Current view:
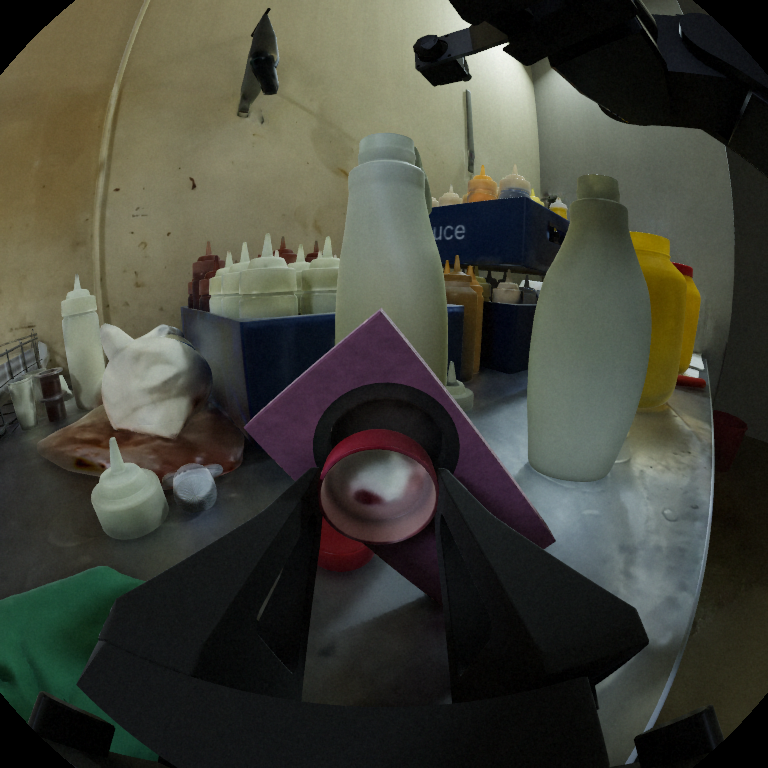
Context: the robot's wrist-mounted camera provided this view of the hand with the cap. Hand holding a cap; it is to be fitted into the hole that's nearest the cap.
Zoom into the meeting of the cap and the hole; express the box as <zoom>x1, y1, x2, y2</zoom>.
<zoom>270, 350, 480, 560</zoom>
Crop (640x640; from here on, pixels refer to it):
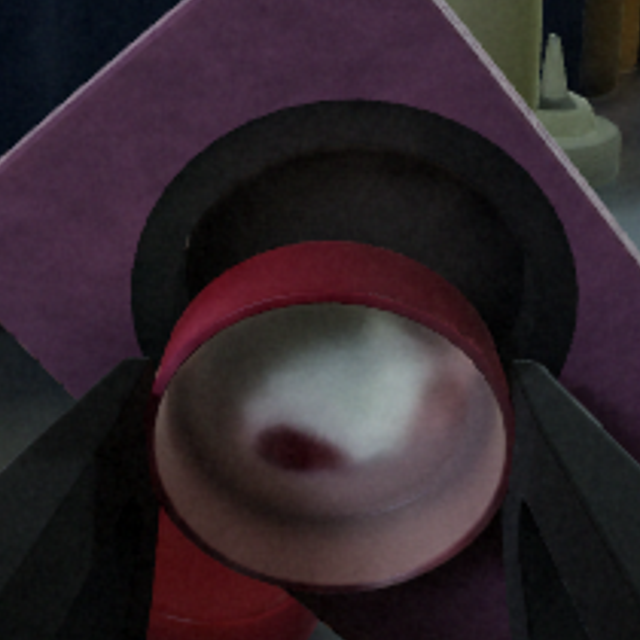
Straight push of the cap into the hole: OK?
Not yet. Shift the cap 2.0 mm right and 9.1 mm closer to the camera. Then slide it straight in.
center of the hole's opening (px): (353, 315)
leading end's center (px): (331, 385)
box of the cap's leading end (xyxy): [168, 236, 496, 511]
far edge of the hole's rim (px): (344, 461)
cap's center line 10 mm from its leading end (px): (330, 435)
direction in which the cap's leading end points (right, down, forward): [0.00, -0.28, 0.96]
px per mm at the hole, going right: 9.2
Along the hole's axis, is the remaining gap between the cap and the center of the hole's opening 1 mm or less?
yes
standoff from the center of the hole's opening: 0.2 mm
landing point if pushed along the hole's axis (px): (331, 384)
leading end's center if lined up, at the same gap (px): (353, 316)
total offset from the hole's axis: 9.3 mm
